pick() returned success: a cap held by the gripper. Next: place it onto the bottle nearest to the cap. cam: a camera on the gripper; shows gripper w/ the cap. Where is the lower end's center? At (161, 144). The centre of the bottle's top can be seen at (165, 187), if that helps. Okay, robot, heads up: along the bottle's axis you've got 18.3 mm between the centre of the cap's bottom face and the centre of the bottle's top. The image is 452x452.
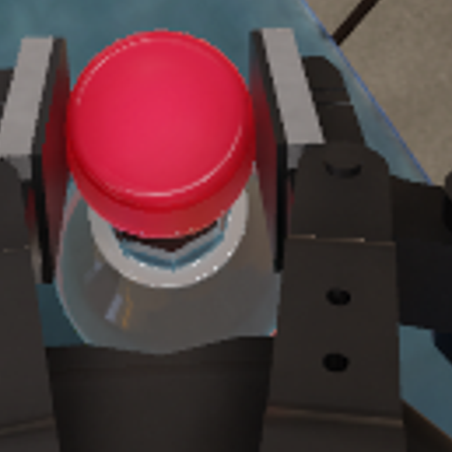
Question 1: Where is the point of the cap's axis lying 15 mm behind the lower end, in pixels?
(159, 119)

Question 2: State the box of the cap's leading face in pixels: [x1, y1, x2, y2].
[69, 57, 254, 238]

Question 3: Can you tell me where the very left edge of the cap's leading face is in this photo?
(68, 144)

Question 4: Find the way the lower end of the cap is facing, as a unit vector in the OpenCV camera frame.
[-0.02, 0.42, 0.91]

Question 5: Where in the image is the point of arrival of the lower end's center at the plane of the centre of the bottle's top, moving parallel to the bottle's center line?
(165, 168)

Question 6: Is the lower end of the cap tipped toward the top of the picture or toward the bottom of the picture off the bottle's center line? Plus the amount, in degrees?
down, 2 degrees

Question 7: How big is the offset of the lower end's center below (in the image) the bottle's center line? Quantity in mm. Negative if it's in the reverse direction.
-3.7

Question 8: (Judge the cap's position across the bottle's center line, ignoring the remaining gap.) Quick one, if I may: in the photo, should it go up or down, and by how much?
Down, 3.7 mm

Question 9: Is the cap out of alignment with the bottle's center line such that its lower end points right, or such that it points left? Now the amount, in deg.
left, 1 degree
